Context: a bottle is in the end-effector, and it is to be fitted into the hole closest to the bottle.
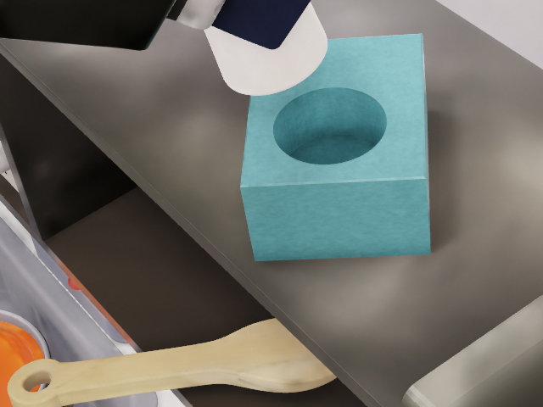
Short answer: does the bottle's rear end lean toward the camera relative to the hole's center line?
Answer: no
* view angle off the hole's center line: 48 degrees
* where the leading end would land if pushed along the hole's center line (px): (288, 135)
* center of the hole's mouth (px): (329, 124)

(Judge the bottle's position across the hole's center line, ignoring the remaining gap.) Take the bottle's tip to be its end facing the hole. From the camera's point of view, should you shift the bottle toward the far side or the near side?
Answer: The far side

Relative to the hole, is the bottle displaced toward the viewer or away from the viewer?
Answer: Toward the viewer
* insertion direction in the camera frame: [0.13, 0.70, 0.70]

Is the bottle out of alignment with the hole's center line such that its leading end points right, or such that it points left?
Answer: right

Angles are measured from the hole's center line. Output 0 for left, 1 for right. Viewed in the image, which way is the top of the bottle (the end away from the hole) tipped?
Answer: 0
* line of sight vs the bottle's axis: 54 degrees
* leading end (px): (276, 60)
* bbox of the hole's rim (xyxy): [272, 87, 386, 164]
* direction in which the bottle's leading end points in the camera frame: [0.33, 0.68, 0.66]
